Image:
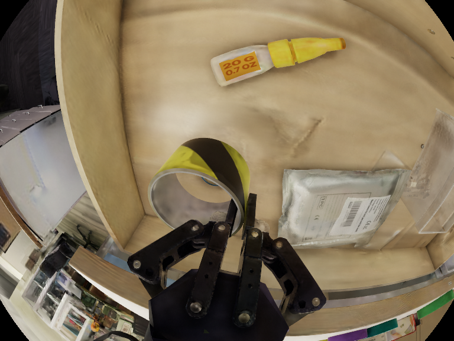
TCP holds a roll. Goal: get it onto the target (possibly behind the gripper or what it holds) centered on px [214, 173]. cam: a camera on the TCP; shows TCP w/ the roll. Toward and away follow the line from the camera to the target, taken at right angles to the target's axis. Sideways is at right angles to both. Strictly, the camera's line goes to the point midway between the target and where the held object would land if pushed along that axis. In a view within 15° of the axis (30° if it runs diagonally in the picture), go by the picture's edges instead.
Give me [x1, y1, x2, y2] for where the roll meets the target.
[140, 110, 270, 240]
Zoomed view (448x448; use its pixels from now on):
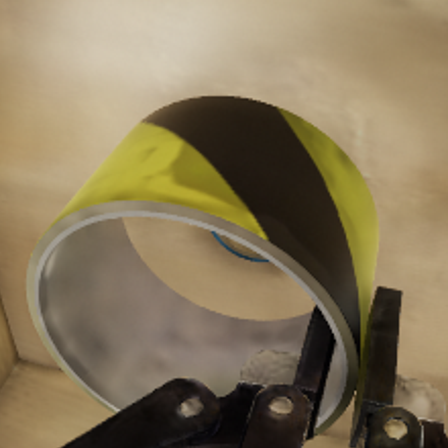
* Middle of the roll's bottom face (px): [237, 226]
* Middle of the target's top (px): [256, 220]
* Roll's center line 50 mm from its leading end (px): [184, 343]
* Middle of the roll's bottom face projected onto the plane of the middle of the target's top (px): [245, 207]

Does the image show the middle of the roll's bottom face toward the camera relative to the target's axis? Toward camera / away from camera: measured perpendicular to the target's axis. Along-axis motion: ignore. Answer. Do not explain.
Yes

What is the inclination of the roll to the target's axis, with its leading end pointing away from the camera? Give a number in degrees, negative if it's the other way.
-0.4
